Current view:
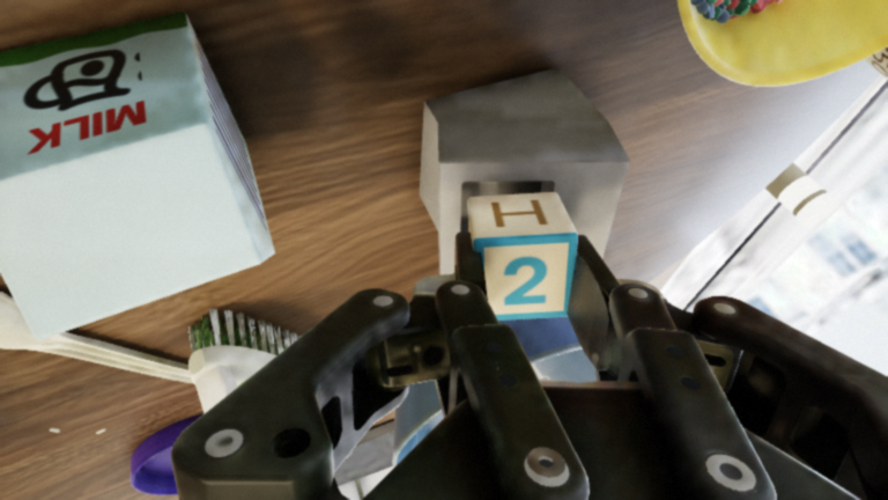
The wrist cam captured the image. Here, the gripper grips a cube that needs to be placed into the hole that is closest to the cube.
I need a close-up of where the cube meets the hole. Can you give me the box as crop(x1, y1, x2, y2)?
crop(390, 130, 620, 360)
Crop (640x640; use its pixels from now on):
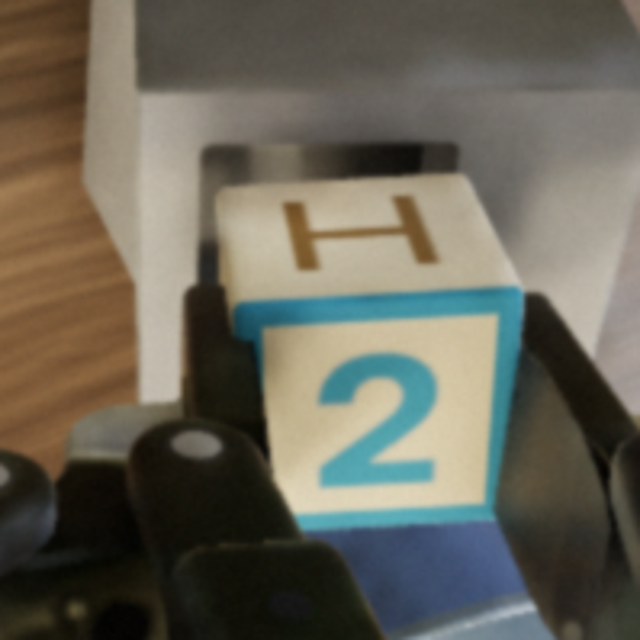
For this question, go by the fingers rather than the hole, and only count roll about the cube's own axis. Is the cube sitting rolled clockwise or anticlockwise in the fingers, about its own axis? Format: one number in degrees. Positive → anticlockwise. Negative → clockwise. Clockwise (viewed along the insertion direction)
6
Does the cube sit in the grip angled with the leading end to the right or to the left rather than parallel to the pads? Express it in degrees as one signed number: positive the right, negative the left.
0
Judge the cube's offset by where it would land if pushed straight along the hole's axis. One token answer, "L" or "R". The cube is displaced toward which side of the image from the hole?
R
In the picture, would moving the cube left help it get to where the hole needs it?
Yes
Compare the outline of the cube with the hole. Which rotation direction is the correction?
Clockwise
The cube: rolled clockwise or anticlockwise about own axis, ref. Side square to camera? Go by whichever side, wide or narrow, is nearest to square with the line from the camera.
Clockwise
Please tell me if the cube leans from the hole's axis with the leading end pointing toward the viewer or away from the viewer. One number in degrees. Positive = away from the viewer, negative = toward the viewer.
11
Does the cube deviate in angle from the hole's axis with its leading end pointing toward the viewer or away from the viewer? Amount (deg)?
11 deg away
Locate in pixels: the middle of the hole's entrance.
(320, 247)
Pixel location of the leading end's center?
(339, 286)
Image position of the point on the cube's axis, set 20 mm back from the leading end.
(362, 369)
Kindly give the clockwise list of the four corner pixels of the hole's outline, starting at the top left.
(200, 144), (461, 142), (427, 338), (195, 340)
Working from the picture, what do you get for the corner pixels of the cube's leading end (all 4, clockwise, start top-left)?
(215, 183), (466, 168), (454, 381), (223, 394)
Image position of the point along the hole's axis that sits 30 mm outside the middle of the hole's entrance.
(348, 404)
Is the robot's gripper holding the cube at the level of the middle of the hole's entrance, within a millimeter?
No
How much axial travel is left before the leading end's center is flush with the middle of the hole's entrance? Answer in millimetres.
9 mm
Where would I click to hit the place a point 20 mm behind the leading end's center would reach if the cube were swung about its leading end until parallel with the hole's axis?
(360, 395)
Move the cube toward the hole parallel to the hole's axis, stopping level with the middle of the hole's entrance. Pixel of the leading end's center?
(331, 242)
